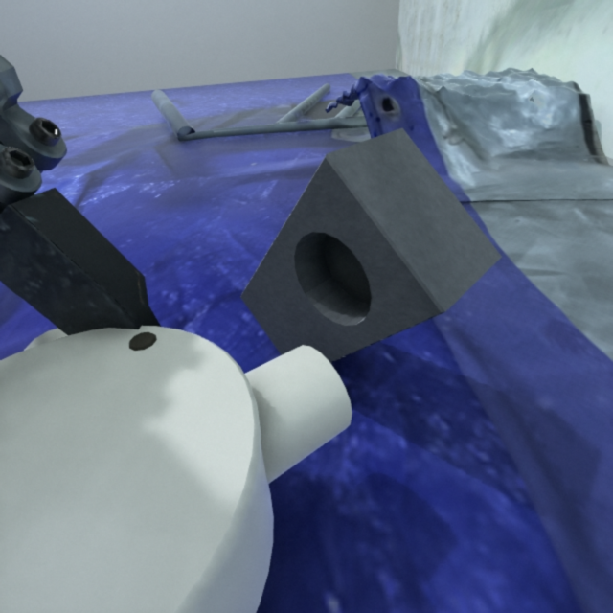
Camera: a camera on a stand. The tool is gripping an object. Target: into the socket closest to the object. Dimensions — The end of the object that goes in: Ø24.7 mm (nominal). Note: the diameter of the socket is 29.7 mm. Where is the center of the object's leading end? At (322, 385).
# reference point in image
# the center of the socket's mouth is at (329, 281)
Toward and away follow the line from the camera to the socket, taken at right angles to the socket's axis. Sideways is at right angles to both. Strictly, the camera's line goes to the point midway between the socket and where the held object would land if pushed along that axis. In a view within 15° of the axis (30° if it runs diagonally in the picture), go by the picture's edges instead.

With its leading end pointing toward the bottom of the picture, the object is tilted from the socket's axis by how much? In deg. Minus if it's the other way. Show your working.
Leading end at (322, 385)
50 mm back along its center line: (127, 501)
If it were straight, that would be at (144, 540)
The difference has a component of 40.5 px toward the top of the picture
At about 5.15 px/mm, that's 40.5 / 5.15 = 7.9 mm
Its tail end leans asin(7.9 / 50) = 9° that way, so its leading end points toward the bottom of the picture
Answer: 9
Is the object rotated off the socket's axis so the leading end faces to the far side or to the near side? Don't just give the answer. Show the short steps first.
If it were straight, the object would be seen about 64° from end-on
It's seen about 67° from end-on
Its tail end leans 67 - 64 = 3° to the far side, so its leading end points to the near side
Answer: Near side
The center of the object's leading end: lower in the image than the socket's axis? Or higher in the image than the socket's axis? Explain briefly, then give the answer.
Leading end at (322, 385), socket at (329, 281)
Gap along the axis ≈ 18.9 mm
Pushed straight in, it lands at (365, 348)
Its miss has a component of 75.5 px toward the bottom of the picture
Scale that way ≈ 3.39 px/mm
Offset = 75.5 / 3.39 = 22.3 mm
Answer: Lower
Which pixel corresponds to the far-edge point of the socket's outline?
(309, 301)
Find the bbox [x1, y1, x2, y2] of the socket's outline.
[294, 232, 370, 325]
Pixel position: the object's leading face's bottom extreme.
(345, 428)
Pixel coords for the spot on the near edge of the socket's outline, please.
(354, 254)
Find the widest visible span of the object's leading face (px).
93
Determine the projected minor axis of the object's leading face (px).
36
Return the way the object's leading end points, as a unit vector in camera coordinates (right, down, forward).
[0.81, -0.36, 0.46]
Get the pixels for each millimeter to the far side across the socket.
2.1
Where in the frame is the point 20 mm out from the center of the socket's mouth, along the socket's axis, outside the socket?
(277, 314)
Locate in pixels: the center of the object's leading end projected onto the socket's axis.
(280, 312)
